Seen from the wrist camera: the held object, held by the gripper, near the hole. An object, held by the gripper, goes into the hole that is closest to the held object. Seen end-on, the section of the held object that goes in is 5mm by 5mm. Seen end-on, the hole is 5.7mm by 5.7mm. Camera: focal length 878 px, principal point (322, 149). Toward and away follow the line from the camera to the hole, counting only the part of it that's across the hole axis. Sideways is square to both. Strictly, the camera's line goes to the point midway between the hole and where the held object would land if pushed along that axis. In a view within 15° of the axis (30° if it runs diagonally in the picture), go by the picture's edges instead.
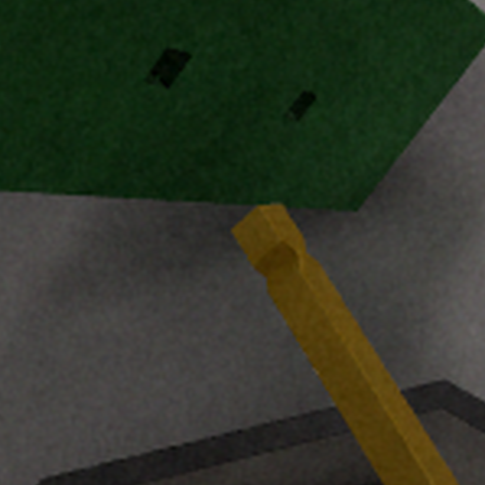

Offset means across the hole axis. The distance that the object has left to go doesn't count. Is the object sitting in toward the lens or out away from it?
in
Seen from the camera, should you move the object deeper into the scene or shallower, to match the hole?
Deeper
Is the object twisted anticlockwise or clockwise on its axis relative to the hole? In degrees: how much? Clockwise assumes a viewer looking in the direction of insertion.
Unclear from this view: probably between 19 deg clockwise and 16 deg anticlockwise. I'd look again from closer, or from another side.
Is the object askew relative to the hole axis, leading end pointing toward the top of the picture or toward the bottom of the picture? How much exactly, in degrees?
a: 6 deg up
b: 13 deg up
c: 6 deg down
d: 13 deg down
b
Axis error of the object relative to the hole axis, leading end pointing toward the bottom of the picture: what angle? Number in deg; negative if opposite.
-13
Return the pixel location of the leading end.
(256, 216)
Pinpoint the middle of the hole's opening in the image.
(168, 68)
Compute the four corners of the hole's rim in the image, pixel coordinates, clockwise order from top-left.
(167, 46), (192, 54), (169, 89), (142, 82)
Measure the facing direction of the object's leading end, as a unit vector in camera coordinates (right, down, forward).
[-0.52, -0.79, 0.32]
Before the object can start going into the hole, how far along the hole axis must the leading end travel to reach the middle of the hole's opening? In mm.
25 mm
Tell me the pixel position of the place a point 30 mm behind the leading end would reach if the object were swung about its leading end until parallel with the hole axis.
(452, 409)
